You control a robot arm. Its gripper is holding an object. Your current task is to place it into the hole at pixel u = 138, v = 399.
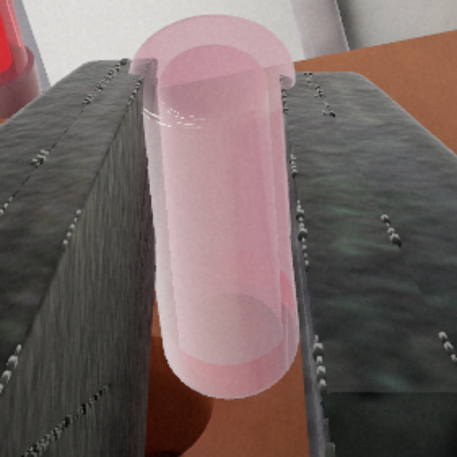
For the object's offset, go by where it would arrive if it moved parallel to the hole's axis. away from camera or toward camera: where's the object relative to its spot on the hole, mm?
away from camera, 3.2 mm

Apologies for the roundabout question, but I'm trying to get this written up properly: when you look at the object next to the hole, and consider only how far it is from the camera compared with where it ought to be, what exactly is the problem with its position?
It's too far from the camera

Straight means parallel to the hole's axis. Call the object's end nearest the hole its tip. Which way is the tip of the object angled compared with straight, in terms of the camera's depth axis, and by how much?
Away from the camera, 4°

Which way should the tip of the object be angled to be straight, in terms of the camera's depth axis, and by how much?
Toward the camera, 4°

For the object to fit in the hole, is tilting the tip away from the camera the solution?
No

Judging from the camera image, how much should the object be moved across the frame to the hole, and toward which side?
10.0 mm toward the left

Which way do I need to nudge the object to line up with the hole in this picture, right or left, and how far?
Left, 10.0 mm

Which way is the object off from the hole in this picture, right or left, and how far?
Right, 10.0 mm
